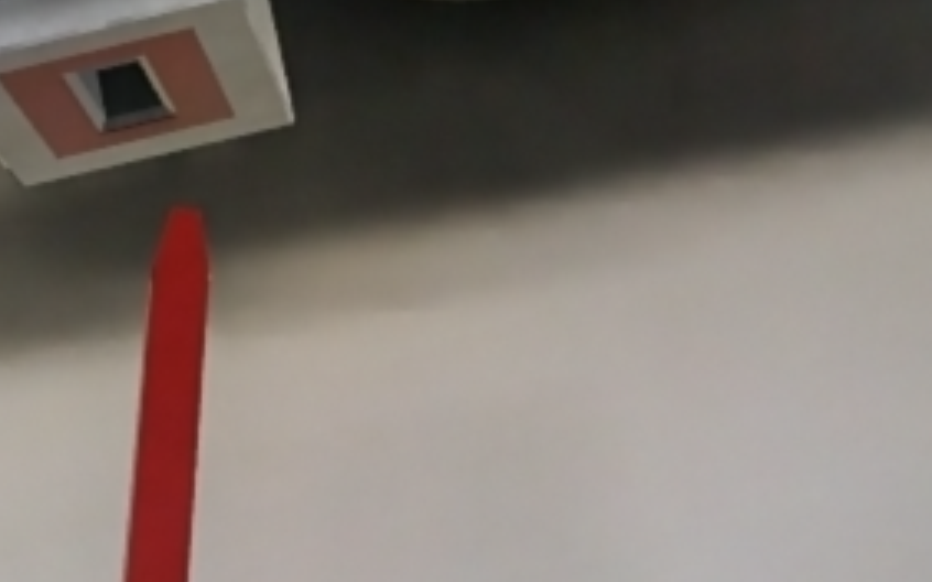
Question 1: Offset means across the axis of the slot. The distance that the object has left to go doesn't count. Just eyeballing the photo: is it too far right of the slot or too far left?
It's too far right.
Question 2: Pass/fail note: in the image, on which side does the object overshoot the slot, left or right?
Right
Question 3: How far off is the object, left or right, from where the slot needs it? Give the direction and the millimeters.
2.6 mm right
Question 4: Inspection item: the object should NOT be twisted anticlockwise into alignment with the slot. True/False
False
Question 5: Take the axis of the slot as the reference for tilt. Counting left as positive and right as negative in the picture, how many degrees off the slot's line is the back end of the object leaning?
14°
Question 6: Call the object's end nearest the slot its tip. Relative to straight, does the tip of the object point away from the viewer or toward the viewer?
away
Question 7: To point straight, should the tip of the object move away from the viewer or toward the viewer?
toward
